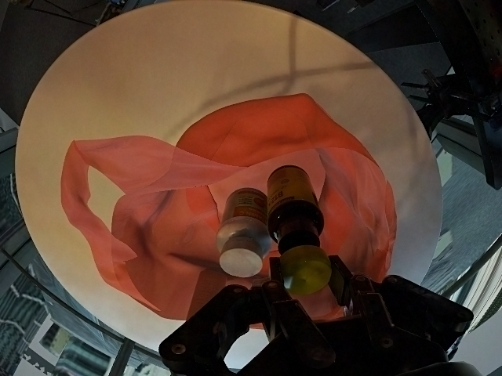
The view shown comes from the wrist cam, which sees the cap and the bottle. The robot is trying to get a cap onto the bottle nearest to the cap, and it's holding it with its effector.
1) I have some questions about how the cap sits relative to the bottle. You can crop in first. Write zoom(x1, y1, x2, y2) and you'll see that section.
zoom(260, 200, 360, 300)
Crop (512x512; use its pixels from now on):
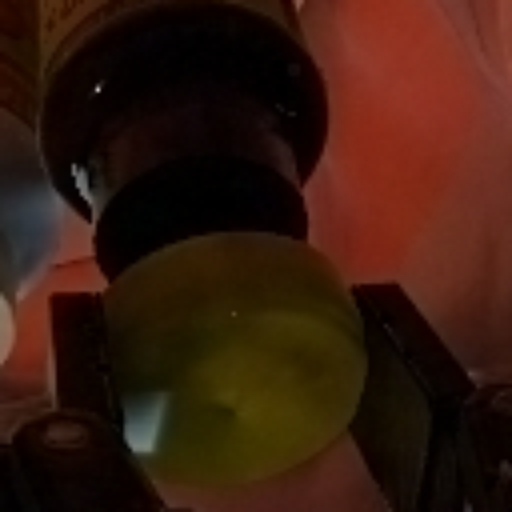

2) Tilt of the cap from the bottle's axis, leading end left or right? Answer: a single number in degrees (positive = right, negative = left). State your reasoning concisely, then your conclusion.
Leading end at (218, 333)
10 mm back along its center line: (229, 383)
If it were straight, that would be at (225, 385)
The difference has a component of 4.1 px right
At about 7.17 px/mm, that's 4.1 / 7.17 = 0.6 mm
Its back end leans asin(0.6 / 10) = 3° that way, so its leading end points left
=> -3

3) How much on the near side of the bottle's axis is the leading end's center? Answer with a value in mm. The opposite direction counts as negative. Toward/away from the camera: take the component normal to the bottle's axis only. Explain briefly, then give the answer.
Leading end at (218, 333), bottle at (201, 239)
Gap along the axis ≈ 13.0 mm
Pushed straight on, it lands at (209, 272)
Its miss has a component of 33.5 px to the far side
Scale that way ≈ 4.66 px/mm
Offset = 33.5 / 4.66 = 7.2 mm
=> -7.2

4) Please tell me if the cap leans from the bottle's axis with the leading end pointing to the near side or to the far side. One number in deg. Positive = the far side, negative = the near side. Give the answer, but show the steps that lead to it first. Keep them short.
Leading end at (218, 333)
10 mm back along its center line: (229, 383)
If it were straight, that would be at (225, 385)
The difference has a component of 0.6 px to the near side
At about 4.45 px/mm, that's 0.6 / 4.45 = 0.1 mm
Its back end leans asin(0.1 / 10) = 1° that way, so its leading end points to the far side
=> 1

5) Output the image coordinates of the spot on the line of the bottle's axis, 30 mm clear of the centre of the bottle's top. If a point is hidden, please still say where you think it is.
(223, 391)

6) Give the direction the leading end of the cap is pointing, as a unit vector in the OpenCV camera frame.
[0.01, -0.45, 0.89]

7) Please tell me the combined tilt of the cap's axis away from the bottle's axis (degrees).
3°
